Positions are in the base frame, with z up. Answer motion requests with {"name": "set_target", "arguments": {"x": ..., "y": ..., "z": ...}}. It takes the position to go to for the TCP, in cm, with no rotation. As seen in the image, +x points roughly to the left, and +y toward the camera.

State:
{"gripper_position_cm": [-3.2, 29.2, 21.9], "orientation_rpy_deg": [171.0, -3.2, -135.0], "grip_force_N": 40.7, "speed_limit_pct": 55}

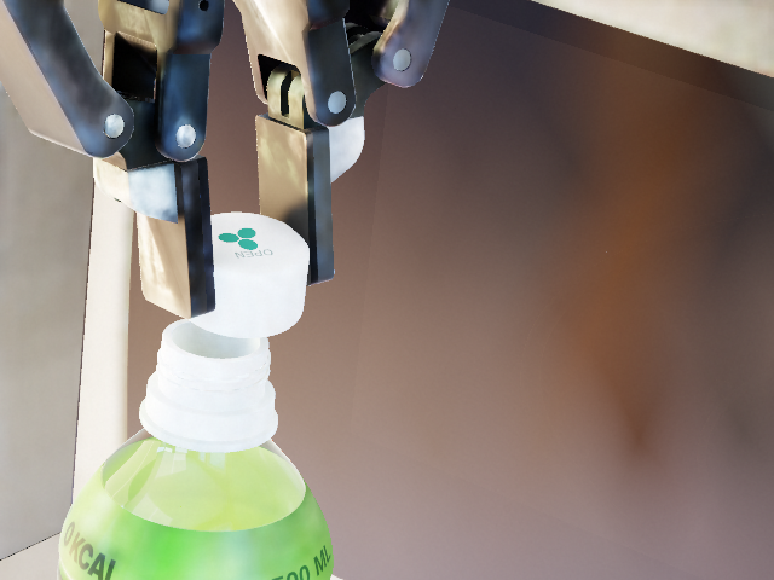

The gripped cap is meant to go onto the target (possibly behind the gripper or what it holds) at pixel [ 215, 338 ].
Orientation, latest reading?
[171.0, -3.2, -135.0]
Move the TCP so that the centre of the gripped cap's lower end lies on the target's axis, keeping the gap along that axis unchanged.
{"name": "set_target", "arguments": {"x": -2.9, "y": 30.0, "z": 21.9}}
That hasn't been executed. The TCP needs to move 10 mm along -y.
{"name": "set_target", "arguments": {"x": -3.2, "y": 28.2, "z": 21.9}}
